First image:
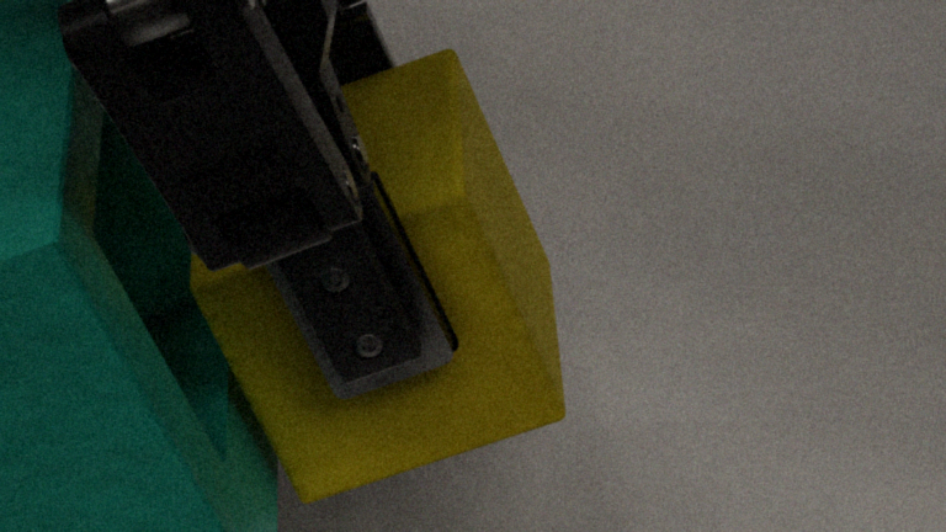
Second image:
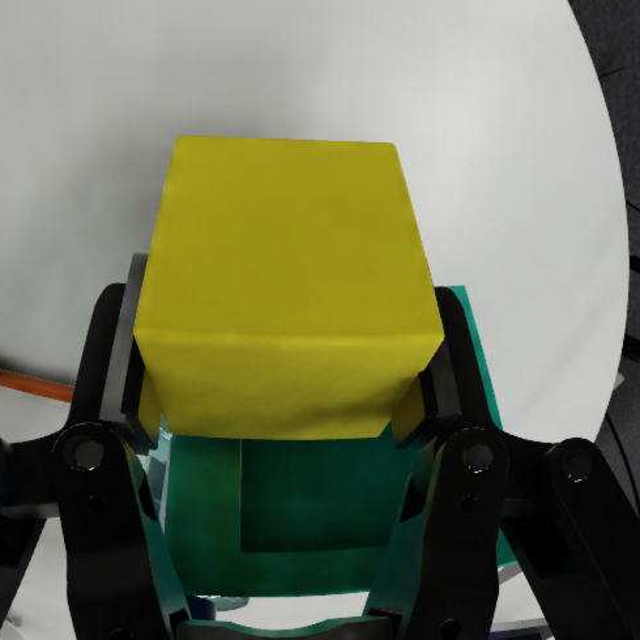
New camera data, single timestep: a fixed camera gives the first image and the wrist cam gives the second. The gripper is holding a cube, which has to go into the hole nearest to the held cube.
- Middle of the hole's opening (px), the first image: (165, 265)
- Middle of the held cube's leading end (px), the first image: (247, 319)
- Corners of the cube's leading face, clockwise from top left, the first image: (194, 134), (302, 347), (302, 509), (186, 287)
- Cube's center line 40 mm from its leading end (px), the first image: (459, 247)
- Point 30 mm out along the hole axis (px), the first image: (329, 206)
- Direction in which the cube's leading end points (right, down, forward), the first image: [-0.93, 0.32, 0.16]
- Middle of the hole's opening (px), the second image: (346, 447)
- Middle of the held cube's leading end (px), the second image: (275, 349)
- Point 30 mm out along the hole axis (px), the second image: (373, 404)
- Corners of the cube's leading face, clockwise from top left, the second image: (189, 268), (360, 273), (380, 438), (168, 435)
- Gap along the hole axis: 3 mm
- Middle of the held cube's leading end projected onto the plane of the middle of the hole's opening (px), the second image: (274, 354)
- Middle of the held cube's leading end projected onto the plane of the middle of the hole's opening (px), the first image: (231, 325)
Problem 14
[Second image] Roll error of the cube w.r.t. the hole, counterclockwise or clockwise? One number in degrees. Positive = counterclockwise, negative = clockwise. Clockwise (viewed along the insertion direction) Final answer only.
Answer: -1
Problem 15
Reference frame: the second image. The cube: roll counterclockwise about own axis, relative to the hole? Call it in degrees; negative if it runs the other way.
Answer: -1
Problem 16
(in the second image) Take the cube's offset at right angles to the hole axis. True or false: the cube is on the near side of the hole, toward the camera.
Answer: False
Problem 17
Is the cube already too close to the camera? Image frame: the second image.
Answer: No
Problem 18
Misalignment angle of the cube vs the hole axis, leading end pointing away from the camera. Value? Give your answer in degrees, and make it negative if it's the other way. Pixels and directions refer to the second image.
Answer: -1
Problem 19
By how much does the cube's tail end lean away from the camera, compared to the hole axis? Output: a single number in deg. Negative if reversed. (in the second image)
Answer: 1
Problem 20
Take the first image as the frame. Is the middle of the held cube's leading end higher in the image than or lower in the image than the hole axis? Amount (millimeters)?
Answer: Lower, 14 mm
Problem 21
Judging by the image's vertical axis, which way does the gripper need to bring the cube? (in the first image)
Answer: Up
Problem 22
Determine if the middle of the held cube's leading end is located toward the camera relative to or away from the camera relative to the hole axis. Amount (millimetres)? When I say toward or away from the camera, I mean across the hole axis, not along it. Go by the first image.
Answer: Away, 28 mm
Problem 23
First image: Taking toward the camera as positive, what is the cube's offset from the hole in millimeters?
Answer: -28 mm
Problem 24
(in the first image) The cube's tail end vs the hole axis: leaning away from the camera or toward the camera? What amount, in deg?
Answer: Away, 1°
